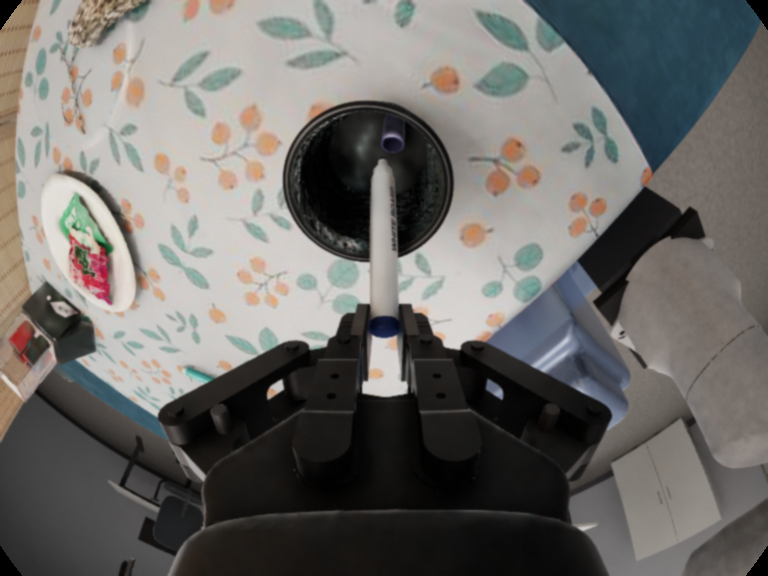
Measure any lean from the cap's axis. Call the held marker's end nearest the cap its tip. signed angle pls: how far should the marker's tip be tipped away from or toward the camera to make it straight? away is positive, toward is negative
-9°

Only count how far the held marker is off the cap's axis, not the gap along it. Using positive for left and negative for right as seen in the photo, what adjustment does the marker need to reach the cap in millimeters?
-6.1 mm

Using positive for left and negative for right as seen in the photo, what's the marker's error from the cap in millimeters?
+6.1 mm

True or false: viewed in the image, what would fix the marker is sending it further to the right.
True

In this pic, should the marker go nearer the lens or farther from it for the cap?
Nearer

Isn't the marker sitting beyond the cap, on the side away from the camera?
Yes

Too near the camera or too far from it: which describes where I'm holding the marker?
Too far from it.

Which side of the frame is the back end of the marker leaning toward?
Right
